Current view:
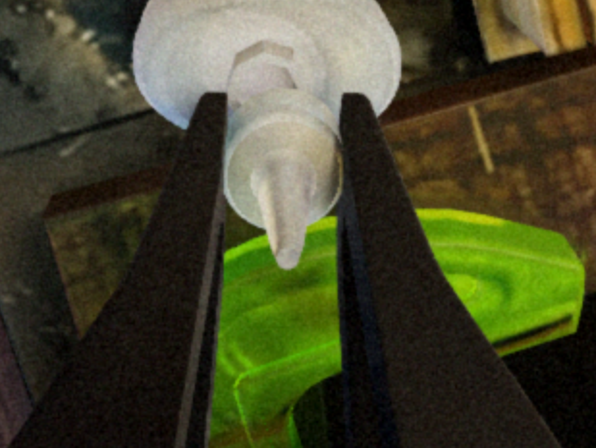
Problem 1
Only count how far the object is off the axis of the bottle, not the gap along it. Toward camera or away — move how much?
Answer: 3 mm toward the camera.
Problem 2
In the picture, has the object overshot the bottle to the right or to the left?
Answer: It has overshot to the right.
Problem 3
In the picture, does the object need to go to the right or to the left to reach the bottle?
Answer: It needs to go to the left.
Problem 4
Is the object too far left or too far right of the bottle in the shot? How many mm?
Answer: Right, 2 mm
